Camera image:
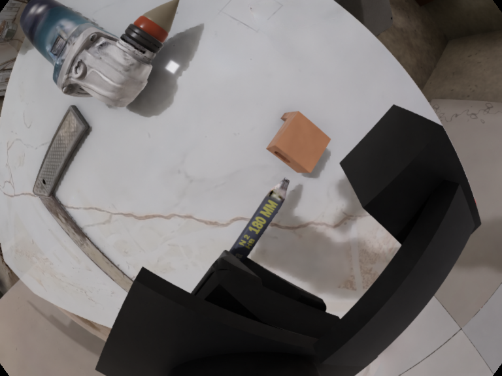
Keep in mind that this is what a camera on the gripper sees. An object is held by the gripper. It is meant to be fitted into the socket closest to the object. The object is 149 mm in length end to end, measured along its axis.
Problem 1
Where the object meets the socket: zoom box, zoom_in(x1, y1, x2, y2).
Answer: zoom_in(200, 150, 320, 270)
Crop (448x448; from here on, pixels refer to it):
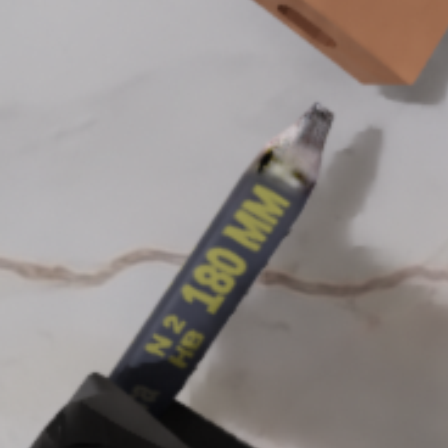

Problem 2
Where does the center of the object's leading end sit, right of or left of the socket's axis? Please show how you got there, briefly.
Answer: Leading end at (325, 108), socket at (307, 26)
Gap along the axis ≈ 14.0 mm
Pushed straight in, it lands at (363, 49)
Its miss has a component of 59.7 px right
Scale that way ≈ 4.98 px/mm
Offset = 59.7 / 4.98 = 12.0 mm
=> right

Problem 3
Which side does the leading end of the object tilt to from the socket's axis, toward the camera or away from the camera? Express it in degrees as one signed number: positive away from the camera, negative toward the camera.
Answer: -2

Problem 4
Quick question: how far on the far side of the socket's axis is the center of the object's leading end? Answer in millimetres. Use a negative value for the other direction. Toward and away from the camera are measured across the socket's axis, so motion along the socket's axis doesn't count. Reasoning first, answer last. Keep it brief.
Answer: Leading end at (325, 108), socket at (307, 26)
Gap along the axis ≈ 14.0 mm
Pushed straight in, it lands at (363, 49)
Its miss has a component of 12.2 px toward the camera
Scale that way ≈ 1.33 px/mm
Offset = 12.2 / 1.33 = 9.2 mm
=> -9.2
